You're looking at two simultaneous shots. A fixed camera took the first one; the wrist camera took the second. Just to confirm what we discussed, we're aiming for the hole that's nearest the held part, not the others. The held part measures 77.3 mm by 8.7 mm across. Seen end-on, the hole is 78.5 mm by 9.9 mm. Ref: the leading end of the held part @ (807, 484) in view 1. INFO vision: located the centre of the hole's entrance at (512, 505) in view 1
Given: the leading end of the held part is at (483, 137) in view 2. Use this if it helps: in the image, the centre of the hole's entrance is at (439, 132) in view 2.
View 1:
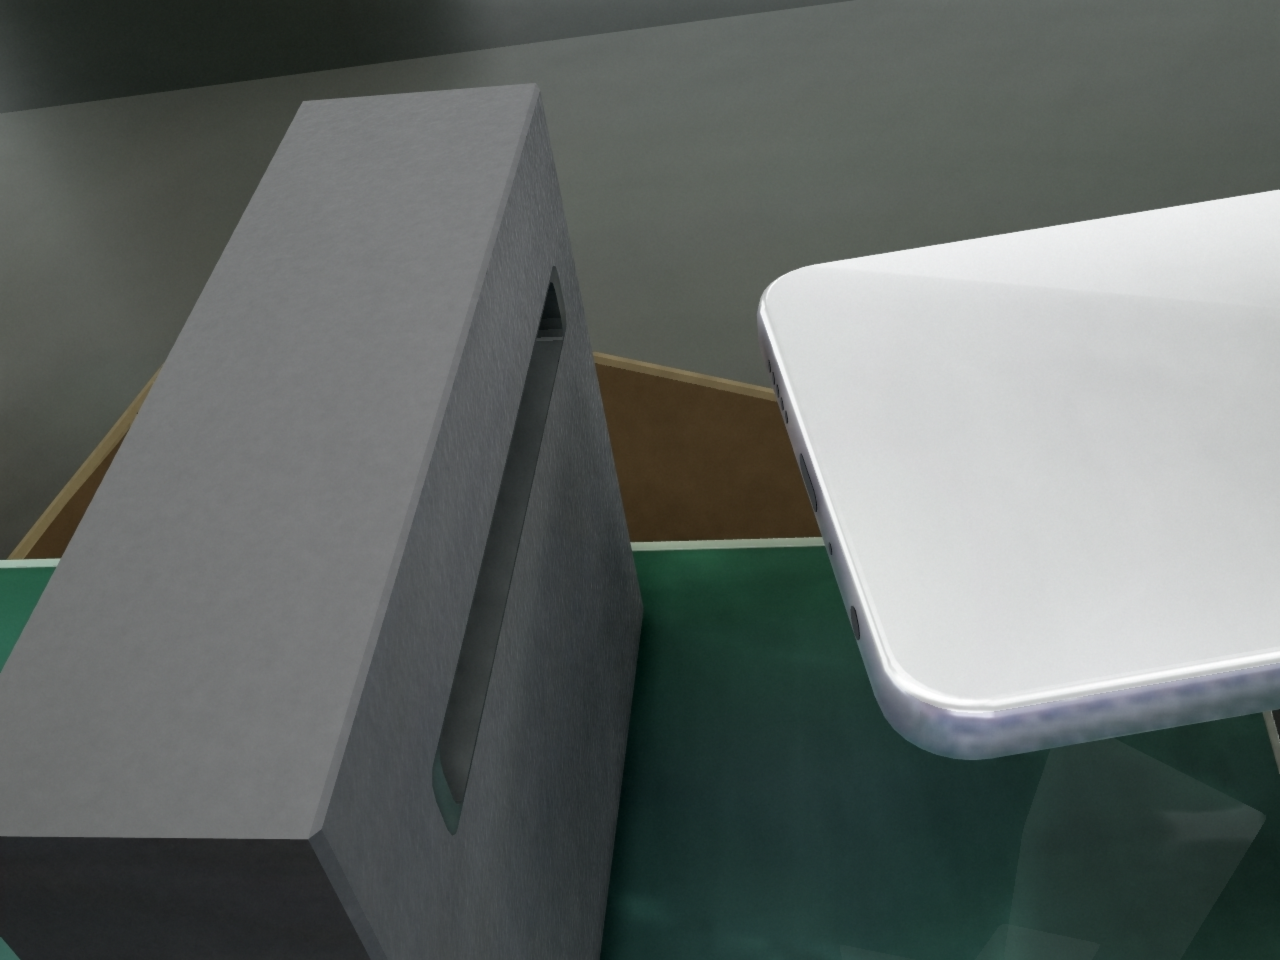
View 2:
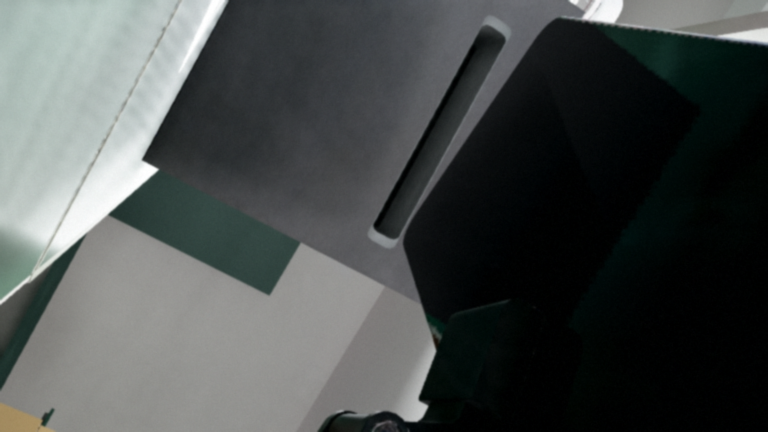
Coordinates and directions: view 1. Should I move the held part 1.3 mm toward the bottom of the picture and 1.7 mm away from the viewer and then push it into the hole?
No. Swing the held part's tail end 8 degrees toward the bottom of the picture and 11 degrees toward the viewer, pivoting on its leading end. Then make that move, and slide it straight in.
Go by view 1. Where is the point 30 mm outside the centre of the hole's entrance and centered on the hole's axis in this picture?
(767, 497)
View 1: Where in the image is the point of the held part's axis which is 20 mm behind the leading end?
(982, 456)
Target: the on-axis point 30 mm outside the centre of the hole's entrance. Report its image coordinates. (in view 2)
(471, 134)
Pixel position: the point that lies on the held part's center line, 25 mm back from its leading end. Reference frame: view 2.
(504, 157)
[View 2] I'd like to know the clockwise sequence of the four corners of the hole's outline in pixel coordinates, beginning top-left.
(484, 21), (508, 37), (396, 242), (371, 228)
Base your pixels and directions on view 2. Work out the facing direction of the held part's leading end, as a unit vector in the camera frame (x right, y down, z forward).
[-0.09, -0.31, 0.95]
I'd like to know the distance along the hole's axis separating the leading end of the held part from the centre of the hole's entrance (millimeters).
34.7
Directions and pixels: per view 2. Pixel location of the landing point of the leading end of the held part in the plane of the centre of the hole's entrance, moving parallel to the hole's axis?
(445, 134)
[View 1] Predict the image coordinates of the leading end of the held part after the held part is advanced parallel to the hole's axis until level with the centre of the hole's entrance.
(508, 494)
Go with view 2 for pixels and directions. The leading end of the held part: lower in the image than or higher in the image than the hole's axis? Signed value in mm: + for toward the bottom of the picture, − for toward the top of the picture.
0.6
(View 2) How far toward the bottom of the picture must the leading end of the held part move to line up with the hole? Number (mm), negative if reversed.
-0.6
